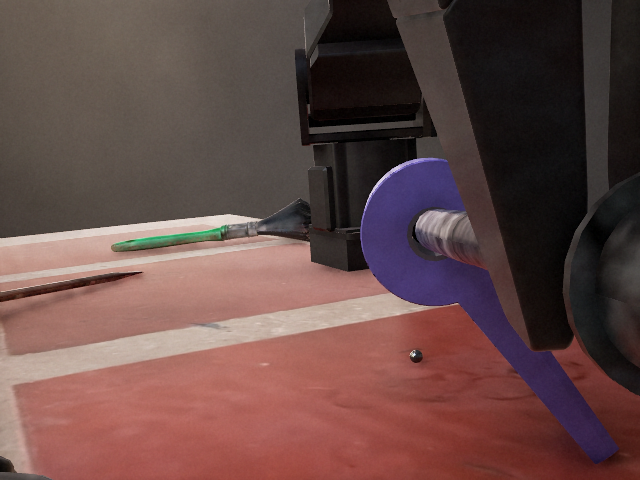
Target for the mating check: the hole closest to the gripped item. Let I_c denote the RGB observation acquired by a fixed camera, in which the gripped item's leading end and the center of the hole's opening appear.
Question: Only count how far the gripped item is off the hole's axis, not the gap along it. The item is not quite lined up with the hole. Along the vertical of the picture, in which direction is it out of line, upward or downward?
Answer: Upward

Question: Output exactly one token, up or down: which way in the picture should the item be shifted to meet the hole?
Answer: down

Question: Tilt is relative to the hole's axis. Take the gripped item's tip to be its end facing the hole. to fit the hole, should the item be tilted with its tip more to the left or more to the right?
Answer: right

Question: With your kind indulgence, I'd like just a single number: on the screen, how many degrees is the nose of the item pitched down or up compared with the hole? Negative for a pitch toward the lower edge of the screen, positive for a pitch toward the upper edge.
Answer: -4°

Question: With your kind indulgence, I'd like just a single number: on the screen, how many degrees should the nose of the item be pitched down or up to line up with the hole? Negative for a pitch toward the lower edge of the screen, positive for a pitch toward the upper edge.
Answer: +4°
